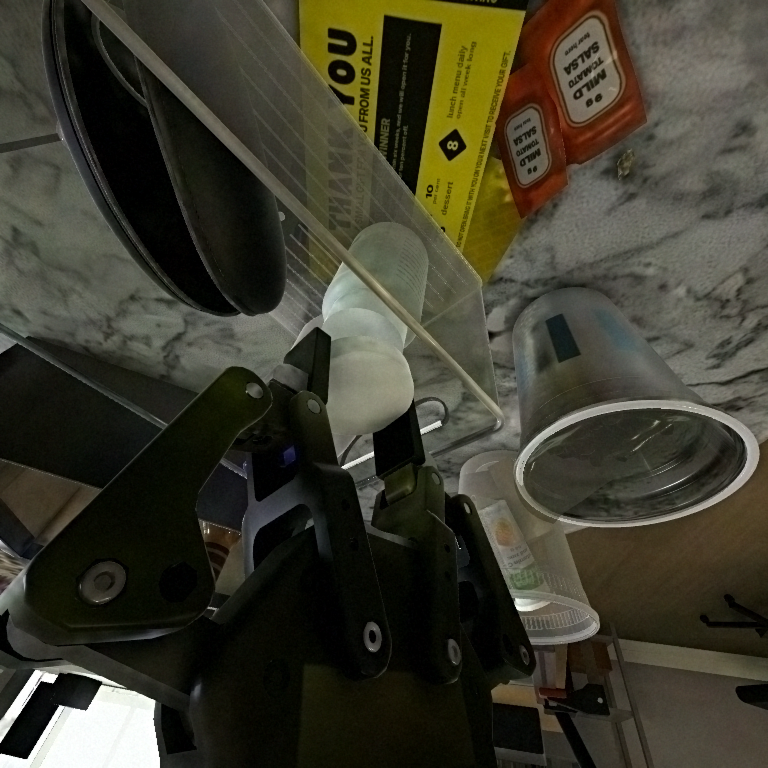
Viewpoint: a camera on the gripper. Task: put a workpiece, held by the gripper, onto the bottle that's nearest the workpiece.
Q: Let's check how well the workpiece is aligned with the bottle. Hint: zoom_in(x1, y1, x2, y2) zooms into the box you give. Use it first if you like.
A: zoom_in(270, 280, 450, 460)
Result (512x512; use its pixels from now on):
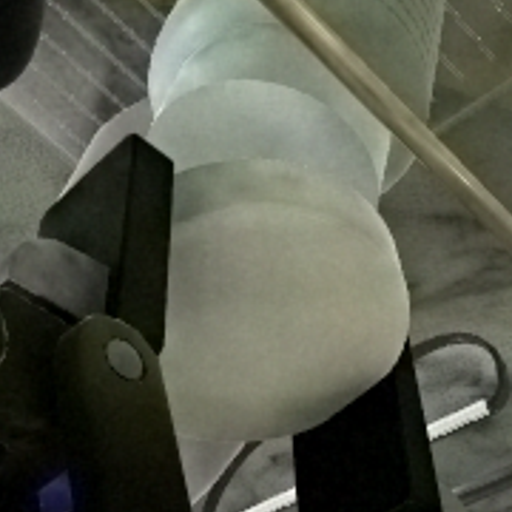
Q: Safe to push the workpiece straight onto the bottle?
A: Not yet. Swing the workpiece's back end 15 degrees left and 5 degrees to the far side, pivoting on its leading end. Move the workpiece 2 mm left and 1 mm to the far side. Then guide it straight on.
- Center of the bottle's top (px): (258, 186)
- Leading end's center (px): (244, 287)
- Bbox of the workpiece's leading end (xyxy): [84, 157, 397, 394]
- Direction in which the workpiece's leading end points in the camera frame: [-0.13, -0.66, 0.74]
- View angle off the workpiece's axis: 41 degrees
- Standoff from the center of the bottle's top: 26 mm
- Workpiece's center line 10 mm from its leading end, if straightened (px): (230, 333)
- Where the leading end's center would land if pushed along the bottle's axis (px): (274, 185)
